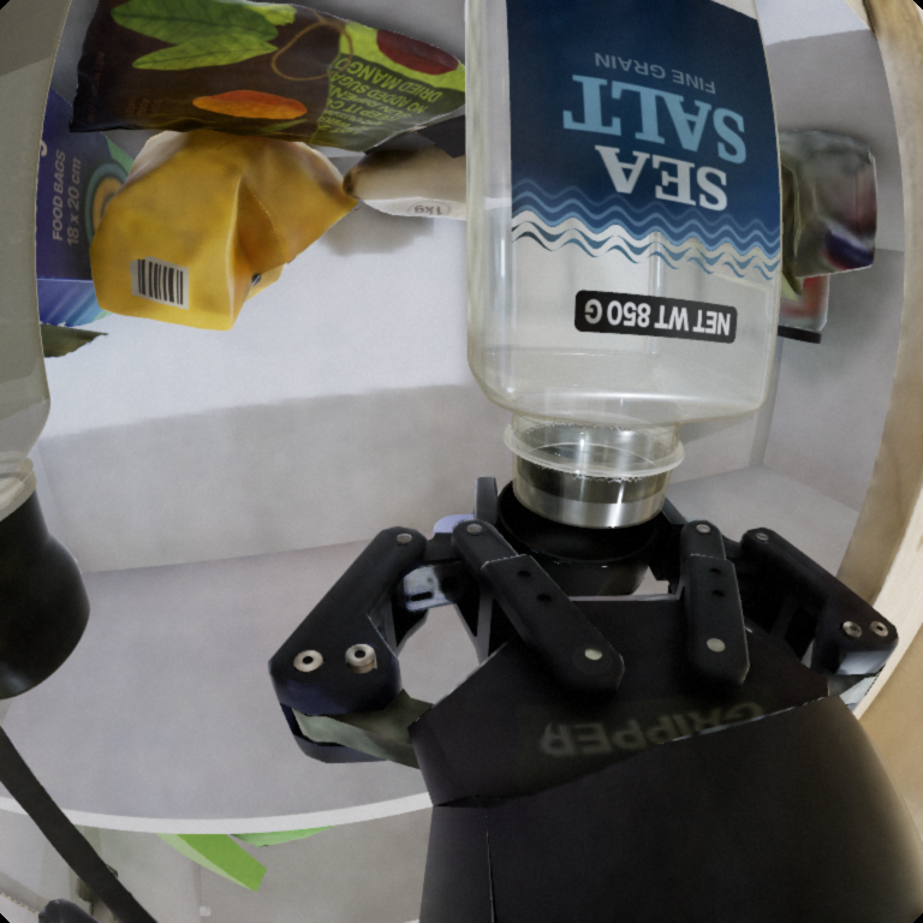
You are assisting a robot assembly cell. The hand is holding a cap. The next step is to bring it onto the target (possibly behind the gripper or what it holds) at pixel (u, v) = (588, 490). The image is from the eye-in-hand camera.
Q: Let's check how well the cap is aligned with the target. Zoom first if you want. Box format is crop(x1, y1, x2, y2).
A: crop(400, 350, 700, 650)
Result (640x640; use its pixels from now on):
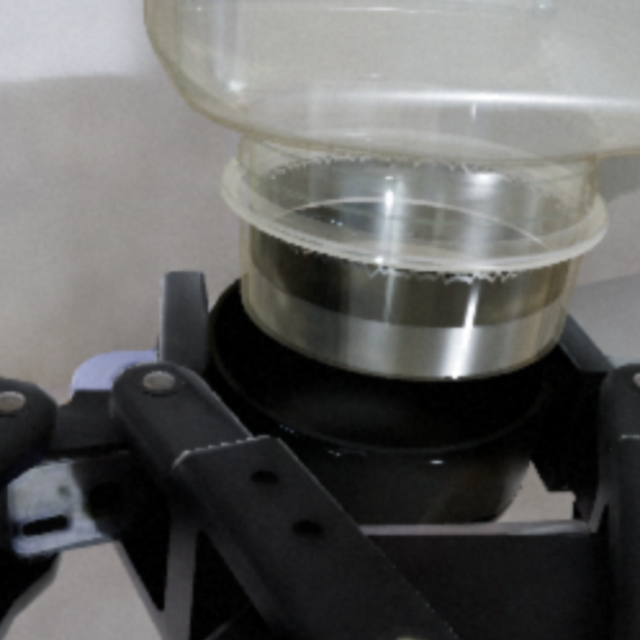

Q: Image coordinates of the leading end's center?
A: [382, 337]

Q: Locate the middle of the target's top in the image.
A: [403, 299]

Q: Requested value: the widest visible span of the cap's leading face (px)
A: 356 px

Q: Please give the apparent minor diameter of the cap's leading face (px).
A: 202 px

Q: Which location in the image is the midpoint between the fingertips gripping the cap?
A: [351, 313]

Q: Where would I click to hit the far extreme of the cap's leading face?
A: [393, 252]

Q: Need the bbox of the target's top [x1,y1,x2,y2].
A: [240, 238, 561, 382]

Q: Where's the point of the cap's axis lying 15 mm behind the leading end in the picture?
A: [368, 413]

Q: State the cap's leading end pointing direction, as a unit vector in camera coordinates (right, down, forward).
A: [0.00, -0.88, -0.48]

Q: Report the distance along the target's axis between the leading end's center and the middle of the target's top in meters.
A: 0.0067 m

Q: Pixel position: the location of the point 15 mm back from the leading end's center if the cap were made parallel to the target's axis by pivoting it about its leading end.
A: [371, 420]

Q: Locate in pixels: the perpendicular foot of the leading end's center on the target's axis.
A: [398, 339]

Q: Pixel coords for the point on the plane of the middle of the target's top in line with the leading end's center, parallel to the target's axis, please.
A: [386, 297]

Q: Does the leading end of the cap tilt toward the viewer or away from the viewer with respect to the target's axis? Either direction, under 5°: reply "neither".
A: toward

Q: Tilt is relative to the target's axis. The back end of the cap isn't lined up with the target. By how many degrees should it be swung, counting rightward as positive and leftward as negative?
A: +2°

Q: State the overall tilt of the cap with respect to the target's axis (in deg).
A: 7°
